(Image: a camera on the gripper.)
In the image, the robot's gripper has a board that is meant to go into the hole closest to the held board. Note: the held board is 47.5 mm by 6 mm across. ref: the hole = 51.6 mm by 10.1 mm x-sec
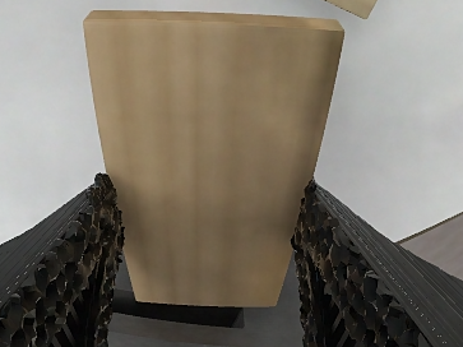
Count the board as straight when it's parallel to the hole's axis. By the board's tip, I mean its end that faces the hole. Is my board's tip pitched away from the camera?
Yes.
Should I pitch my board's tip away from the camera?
No.
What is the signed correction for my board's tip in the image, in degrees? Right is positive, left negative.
-10°
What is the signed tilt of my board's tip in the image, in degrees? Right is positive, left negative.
10°
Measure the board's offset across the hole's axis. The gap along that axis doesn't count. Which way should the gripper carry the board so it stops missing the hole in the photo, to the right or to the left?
It should carry it to the left.
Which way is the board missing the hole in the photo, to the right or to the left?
It's missing it to the right.
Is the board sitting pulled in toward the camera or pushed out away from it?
Pushed out away from the camera, 2.8 mm.
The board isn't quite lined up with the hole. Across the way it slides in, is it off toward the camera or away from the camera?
away
